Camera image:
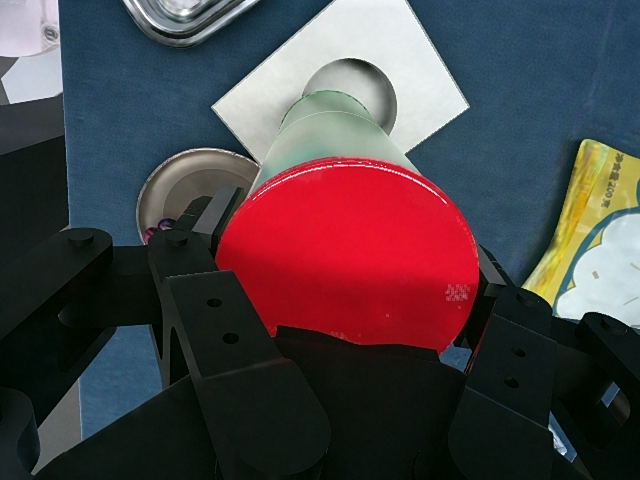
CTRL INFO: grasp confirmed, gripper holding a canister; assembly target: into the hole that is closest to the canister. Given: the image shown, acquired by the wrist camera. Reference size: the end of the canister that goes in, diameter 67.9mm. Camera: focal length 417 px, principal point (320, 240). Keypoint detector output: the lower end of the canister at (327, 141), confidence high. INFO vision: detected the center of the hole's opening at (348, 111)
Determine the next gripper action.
Move the canister 15.2 mm right and 18.5 mm up in the image. Then guide it straight in.
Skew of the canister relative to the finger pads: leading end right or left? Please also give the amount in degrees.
1° left
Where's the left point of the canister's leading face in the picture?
(278, 141)
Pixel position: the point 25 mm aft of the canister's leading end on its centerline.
(328, 149)
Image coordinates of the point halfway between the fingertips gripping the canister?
(340, 231)
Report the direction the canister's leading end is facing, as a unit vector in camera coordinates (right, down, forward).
[-0.01, -0.41, 0.91]
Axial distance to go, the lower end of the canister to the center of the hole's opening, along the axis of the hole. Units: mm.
Can't tell exactly when looking along the axis: roughly 0 to 24 mm. A look from the side would help.
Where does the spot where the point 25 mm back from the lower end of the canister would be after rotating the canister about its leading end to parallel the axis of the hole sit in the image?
(328, 149)
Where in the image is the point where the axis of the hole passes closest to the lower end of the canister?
(350, 114)
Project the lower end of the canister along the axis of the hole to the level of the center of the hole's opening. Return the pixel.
(326, 137)
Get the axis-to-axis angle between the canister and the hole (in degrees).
0
